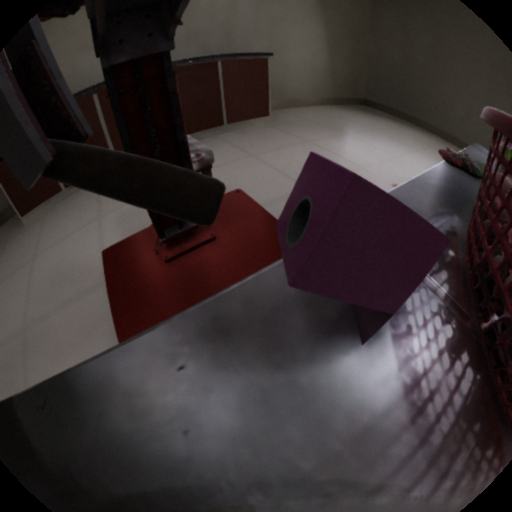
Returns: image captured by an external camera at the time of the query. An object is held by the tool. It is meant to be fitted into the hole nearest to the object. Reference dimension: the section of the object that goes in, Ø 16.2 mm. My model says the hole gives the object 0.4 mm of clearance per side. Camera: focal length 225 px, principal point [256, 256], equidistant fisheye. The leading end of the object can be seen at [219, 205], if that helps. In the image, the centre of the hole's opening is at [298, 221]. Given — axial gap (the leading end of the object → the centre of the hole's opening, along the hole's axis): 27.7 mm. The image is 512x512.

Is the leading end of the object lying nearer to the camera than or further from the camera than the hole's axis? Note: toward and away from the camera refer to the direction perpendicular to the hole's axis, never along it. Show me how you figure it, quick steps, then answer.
Leading end at [219, 205], hole at [298, 221]
Gap along the axis ≈ 27.7 mm
Pushed straight in, it lands at [297, 233]
Its miss has a component of 3.5 px nearer to the camera
Scale that way ≈ 0.98 px/mm
Offset = 3.5 / 0.98 = 3.6 mm
Final answer: nearer
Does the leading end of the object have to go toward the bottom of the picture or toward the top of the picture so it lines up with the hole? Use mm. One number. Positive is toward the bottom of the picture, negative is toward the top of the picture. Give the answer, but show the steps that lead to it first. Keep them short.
Leading end at [219, 205], hole at [298, 221]
Gap along the axis ≈ 27.7 mm
Pushed straight in, it lands at [297, 233]
Its miss has a component of 11.4 px toward the bottom of the picture
Scale that way ≈ 2.83 px/mm
Offset = 11.4 / 2.83 = 4.0 mm
Final answer: -4.0
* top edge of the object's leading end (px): [227, 184]
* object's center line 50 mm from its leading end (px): [88, 167]
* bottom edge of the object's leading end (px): [212, 227]
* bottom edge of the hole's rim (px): [289, 243]
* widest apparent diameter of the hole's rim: 47 px
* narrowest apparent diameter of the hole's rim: 16 px
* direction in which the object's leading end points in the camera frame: [0.93, 0.29, 0.24]
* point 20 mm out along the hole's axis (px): [245, 201]
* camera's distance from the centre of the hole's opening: 8.2 cm
